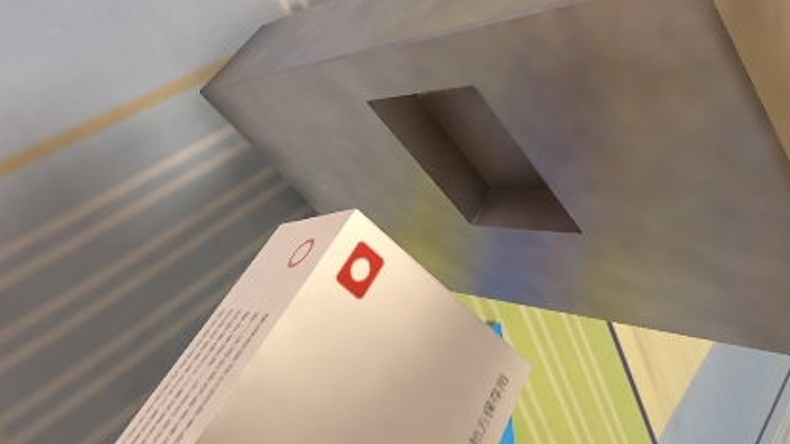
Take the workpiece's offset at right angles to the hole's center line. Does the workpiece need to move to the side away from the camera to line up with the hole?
Yes
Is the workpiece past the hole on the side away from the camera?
No
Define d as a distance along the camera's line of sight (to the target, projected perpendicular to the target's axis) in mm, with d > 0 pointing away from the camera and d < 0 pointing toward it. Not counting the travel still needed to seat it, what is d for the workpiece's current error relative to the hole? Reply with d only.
-5.2
